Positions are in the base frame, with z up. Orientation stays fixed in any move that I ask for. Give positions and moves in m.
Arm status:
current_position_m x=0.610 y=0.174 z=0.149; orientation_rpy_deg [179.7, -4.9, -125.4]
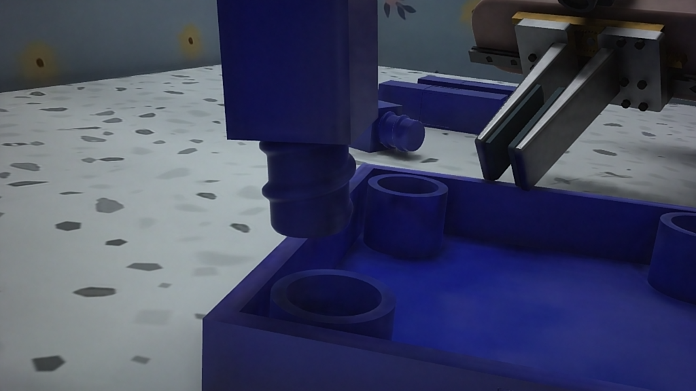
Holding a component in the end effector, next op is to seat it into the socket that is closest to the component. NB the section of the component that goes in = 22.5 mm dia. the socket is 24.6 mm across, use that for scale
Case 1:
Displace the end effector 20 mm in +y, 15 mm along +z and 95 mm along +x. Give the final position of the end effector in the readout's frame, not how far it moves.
x=0.705 y=0.194 z=0.164
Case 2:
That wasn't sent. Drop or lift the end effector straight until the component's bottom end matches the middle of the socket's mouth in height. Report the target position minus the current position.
x=0.000 y=0.000 z=-0.017
